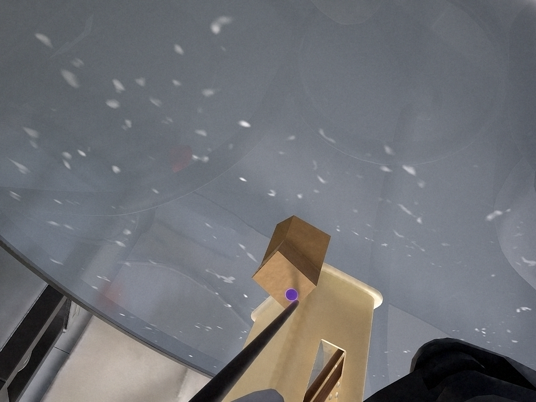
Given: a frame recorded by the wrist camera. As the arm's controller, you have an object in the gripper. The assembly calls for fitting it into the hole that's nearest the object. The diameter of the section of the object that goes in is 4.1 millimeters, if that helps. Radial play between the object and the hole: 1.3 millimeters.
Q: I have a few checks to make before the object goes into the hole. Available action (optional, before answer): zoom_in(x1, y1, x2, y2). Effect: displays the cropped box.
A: zoom_in(260, 260, 360, 360)
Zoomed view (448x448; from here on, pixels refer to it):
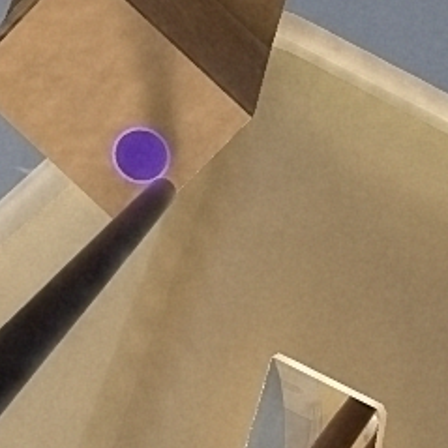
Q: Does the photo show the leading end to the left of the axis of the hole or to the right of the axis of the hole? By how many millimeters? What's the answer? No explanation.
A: right, 4.3 mm
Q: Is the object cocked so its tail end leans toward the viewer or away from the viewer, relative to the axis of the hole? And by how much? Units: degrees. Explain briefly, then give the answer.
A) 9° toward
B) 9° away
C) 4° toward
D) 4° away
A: Leading end at x=163, y=190
50 mm back along its center line: x=59, y=304
If it were straight, that would be at x=105, y=357
The difference has a component of 29.2 px toward the viewer
At about 8.92 px/mm, that's 29.2 / 8.92 = 3.3 mm
Its tail end leans asin(3.3 / 50) = 4° that way, so its leading end points away from the viewer
Answer: C
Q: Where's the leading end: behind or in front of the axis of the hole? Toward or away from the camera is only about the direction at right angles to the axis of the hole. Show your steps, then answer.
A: Leading end at x=163, y=190, hole at x=141, y=155
Gap along the axis ≈ 2.7 mm
Pushed straight in, it lands at x=166, y=183
Its miss has a component of 16.3 px away from the viewer
Scale that way ≈ 7.37 px/mm
Offset = 16.3 / 7.37 = 2.2 mm
Answer: behind
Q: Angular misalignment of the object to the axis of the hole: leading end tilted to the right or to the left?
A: right
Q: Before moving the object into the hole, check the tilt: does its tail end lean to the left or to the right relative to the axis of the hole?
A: left
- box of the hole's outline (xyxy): [115, 130, 167, 180]
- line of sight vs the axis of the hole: 21°
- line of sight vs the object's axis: 19°
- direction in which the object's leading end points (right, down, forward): [0.28, -0.03, 0.96]
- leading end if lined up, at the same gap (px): x=138, y=162
